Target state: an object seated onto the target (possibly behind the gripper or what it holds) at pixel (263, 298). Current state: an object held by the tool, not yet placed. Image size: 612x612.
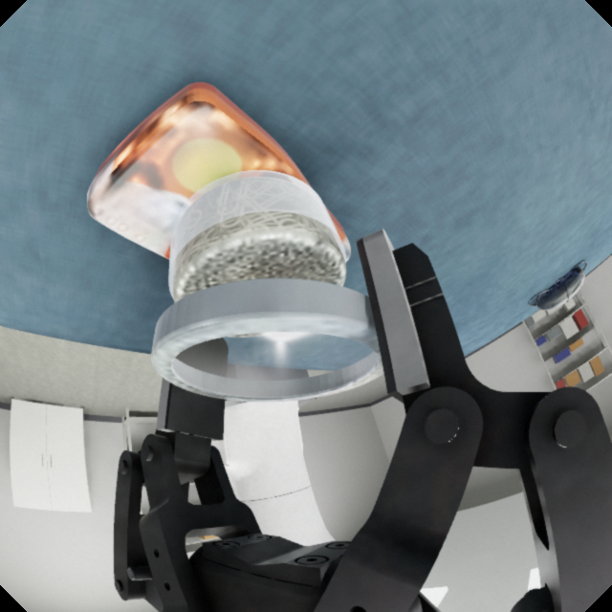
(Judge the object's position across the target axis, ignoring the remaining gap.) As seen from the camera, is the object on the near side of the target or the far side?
near
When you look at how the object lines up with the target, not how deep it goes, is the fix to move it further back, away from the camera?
Yes
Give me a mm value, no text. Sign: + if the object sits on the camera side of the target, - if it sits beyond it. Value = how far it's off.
5
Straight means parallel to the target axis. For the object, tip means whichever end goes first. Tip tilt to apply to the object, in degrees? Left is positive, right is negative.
+10°
